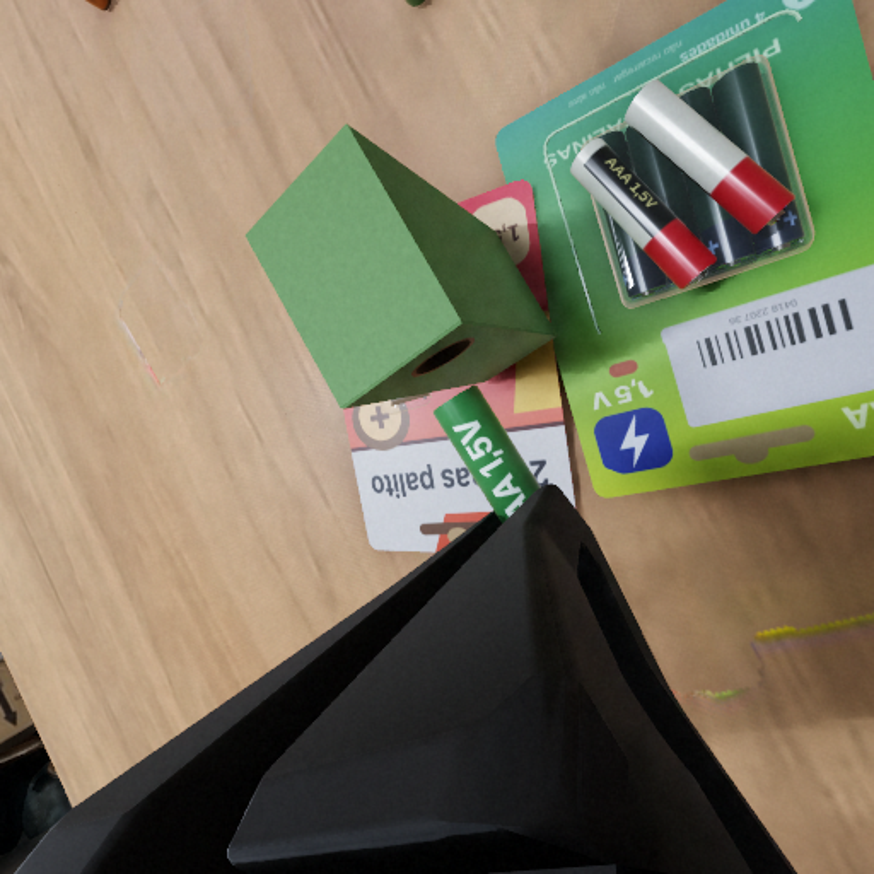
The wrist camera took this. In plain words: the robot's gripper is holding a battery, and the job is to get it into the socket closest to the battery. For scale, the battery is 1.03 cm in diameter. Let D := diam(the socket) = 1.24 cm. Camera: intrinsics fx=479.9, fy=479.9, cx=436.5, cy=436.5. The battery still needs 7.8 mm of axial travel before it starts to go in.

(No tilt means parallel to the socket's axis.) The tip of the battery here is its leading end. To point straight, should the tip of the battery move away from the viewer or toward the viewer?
away

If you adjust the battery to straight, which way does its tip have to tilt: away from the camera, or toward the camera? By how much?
Away from the camera, 5 degrees

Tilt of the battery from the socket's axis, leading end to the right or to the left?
left

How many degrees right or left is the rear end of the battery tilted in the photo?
2° right.
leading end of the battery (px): [453, 397]
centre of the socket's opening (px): [443, 357]
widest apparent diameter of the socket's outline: 63 px
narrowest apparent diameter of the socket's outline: 13 px
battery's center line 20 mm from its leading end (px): [507, 483]
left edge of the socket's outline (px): [415, 373]
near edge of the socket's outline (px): [440, 351]
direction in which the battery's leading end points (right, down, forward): [-0.53, -0.85, -0.01]
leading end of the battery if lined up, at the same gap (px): [462, 391]
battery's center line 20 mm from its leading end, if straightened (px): [504, 486]
